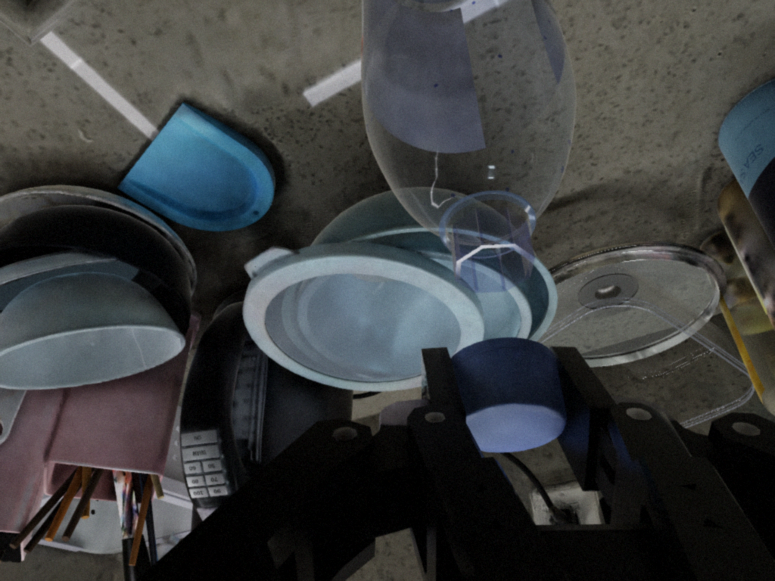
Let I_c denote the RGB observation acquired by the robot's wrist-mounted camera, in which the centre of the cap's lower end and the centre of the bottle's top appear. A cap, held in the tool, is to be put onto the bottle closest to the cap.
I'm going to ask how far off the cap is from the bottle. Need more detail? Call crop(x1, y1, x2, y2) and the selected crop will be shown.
crop(330, 170, 600, 440)
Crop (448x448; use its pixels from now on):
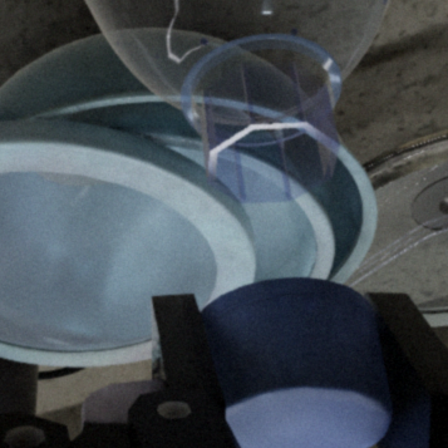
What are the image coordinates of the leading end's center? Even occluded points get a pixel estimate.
x=282, y=328
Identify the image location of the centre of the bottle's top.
x=272, y=164
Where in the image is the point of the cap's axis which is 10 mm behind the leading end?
x=289, y=381
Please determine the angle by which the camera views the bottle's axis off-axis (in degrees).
52
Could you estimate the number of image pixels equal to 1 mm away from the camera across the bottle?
3.4
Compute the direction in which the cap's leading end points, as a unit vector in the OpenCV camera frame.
[0.00, -0.78, 0.63]
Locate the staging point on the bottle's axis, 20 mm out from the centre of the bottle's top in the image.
x=287, y=257
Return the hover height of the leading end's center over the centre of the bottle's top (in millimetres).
31.2
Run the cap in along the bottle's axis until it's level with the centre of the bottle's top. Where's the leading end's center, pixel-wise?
x=259, y=179
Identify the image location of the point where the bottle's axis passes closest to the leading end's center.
x=296, y=315
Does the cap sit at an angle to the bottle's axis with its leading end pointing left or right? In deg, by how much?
1° right
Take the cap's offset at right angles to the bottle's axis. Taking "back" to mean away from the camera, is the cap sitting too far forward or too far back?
too far back
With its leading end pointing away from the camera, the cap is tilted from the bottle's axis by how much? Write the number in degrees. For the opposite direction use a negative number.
3
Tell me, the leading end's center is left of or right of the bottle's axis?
left
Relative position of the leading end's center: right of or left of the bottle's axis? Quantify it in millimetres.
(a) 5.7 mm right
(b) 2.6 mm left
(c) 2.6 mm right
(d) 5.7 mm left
b
